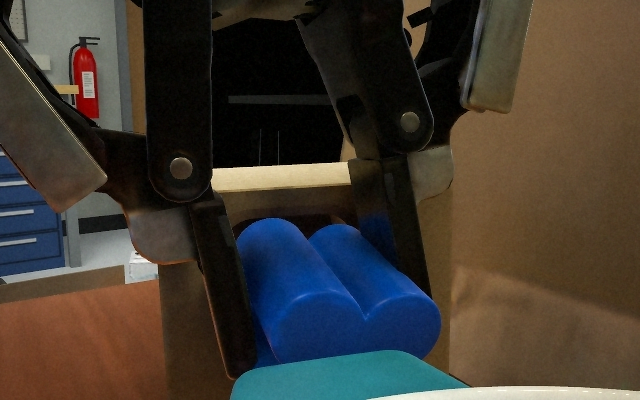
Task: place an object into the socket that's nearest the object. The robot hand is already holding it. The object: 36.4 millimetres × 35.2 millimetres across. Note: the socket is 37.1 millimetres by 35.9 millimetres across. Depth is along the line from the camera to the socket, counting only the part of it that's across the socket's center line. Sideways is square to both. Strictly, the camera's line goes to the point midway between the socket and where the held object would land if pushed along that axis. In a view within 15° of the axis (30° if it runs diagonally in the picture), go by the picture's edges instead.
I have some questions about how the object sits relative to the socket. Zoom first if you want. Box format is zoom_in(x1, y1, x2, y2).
zoom_in(190, 150, 440, 400)
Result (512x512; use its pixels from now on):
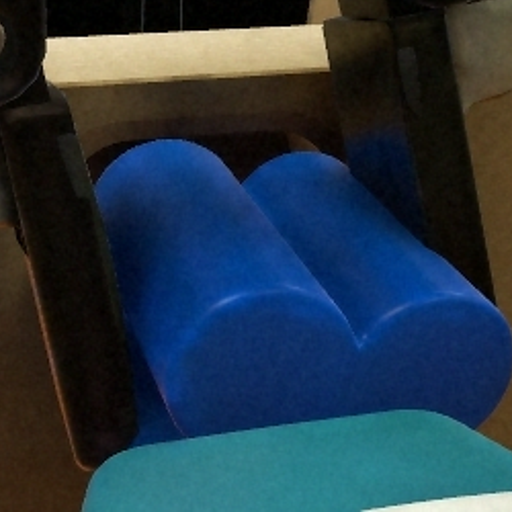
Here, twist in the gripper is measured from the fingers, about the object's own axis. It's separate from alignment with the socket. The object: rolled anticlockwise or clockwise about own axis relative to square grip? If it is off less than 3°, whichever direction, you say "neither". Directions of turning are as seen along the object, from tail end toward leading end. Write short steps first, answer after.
Across its leading end, its midline runs from (75, 266) to (345, 279)
Square in the fingers, that would run from (75, 311) to (348, 237)
So it's rolled about 19° clockwise
So: Clockwise
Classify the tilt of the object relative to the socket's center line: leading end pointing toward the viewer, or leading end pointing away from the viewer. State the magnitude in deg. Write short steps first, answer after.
If it were straight, the object would be seen about 22° from end-on
It's seen about 31° from end-on
Its tail end leans 31 - 22 = 9° away from the viewer, so its leading end points toward the viewer
So: Toward, 9°
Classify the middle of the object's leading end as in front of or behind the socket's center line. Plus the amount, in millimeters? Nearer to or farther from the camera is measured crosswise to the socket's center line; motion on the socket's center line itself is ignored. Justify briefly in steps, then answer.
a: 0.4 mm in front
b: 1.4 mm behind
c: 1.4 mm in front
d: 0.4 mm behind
Leading end at (216, 273), socket at (203, 266)
Gap along the axis ≈ 8.0 mm
Pushed straight in, it lands at (204, 254)
Its miss has a component of 9.8 px toward the viewer
Scale that way ≈ 7.02 px/mm
Offset = 9.8 / 7.02 = 1.4 mm
So: c
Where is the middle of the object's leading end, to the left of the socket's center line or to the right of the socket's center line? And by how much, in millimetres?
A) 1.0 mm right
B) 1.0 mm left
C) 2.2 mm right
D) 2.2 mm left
A
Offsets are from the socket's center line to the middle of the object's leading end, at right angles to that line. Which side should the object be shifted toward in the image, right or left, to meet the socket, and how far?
Left, 1.0 mm
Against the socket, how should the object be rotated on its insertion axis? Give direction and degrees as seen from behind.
Anticlockwise 11°
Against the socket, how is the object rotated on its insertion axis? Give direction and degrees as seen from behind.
Clockwise 11°
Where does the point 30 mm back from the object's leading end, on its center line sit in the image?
(297, 400)
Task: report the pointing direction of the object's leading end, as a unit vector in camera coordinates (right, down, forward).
[-0.32, -0.31, 0.90]
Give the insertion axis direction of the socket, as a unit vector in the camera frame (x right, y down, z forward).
[-0.24, -0.17, 0.96]
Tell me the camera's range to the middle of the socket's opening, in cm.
15.6 cm
